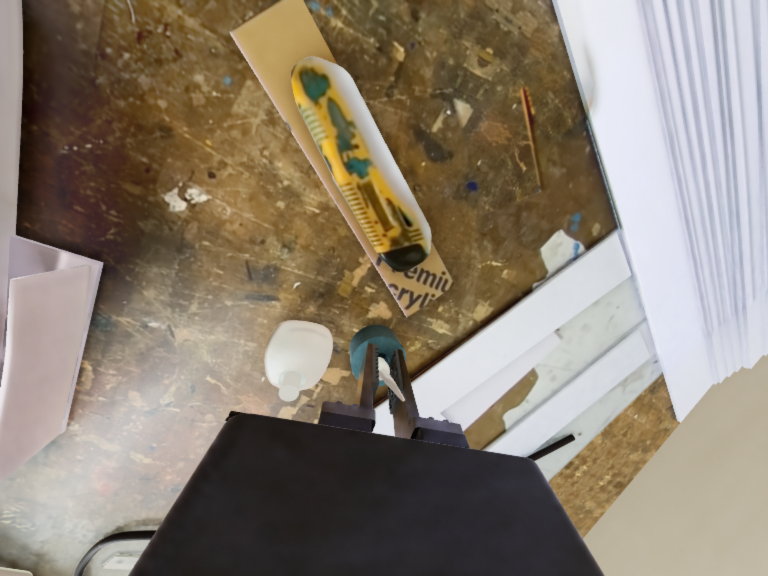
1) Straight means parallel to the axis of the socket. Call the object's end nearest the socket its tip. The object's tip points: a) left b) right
a
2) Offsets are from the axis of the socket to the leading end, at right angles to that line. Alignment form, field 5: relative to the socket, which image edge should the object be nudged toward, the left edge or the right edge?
Right edge
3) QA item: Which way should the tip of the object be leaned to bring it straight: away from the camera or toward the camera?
The tip should be leaned 20° toward the camera.
